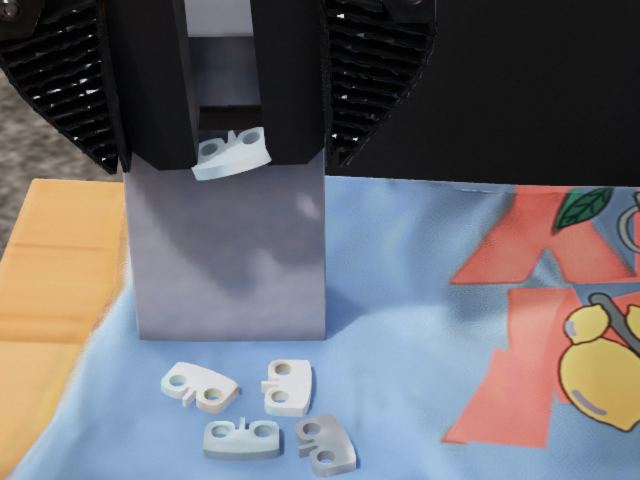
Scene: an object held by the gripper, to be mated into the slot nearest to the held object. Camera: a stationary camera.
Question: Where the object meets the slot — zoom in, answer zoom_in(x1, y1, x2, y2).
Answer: zoom_in(140, 20, 330, 210)
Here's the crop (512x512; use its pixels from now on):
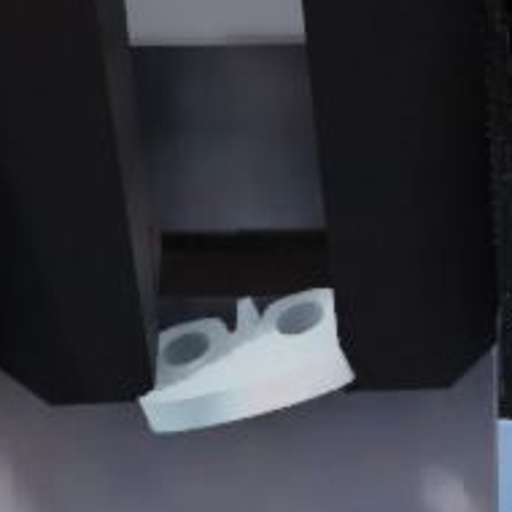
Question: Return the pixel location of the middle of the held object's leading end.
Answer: [251, 312]
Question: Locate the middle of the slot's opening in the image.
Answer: [278, 263]
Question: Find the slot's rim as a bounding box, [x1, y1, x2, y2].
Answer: [152, 228, 403, 297]
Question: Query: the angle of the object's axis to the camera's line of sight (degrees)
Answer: 36.7 deg
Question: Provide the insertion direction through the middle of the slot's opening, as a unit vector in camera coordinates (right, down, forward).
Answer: [-0.01, -0.60, 0.80]
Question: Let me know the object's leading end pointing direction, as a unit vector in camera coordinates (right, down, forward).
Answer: [0.00, -0.64, 0.77]
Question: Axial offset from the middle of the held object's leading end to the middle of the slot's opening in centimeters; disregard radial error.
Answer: 0.8 cm
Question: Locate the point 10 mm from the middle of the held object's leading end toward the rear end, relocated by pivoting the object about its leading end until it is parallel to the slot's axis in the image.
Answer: [247, 378]
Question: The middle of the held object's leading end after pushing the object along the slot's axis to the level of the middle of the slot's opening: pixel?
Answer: [255, 261]
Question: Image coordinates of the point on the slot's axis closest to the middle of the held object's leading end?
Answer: [276, 314]
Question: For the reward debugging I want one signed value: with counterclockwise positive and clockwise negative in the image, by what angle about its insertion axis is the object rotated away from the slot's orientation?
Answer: 17.4°
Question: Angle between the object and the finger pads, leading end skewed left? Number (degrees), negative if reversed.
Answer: -0.2
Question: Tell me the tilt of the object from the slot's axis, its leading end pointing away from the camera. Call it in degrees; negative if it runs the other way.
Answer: -3.2
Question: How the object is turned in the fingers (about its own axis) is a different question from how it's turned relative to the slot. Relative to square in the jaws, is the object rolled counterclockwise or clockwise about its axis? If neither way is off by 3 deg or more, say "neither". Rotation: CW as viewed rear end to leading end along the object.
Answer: counterclockwise
